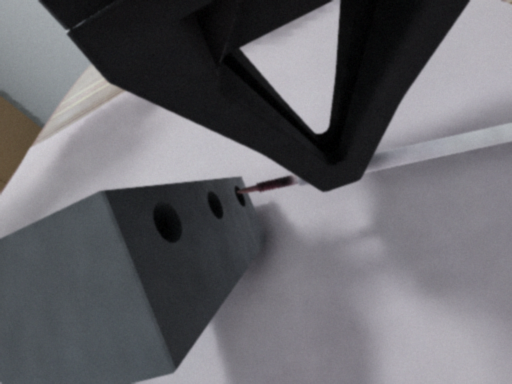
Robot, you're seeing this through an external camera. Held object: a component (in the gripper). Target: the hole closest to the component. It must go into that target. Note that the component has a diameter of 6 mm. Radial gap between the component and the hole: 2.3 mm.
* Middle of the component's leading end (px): (236, 192)
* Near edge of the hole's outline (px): (209, 207)
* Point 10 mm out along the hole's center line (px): (240, 194)
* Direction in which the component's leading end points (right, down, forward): [-0.97, 0.21, 0.09]
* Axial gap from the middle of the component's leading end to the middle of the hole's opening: 7.1 mm
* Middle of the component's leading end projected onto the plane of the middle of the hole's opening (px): (220, 199)

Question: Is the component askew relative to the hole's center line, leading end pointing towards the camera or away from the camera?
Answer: Towards

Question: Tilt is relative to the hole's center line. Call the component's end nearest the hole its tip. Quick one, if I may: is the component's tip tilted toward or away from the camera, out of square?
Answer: Toward

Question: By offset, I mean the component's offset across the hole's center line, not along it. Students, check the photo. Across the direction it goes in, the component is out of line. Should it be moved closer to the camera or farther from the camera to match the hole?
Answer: Closer

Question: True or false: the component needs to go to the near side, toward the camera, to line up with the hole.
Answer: True

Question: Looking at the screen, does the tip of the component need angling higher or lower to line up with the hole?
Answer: Lower

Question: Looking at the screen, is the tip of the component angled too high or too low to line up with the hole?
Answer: Too high
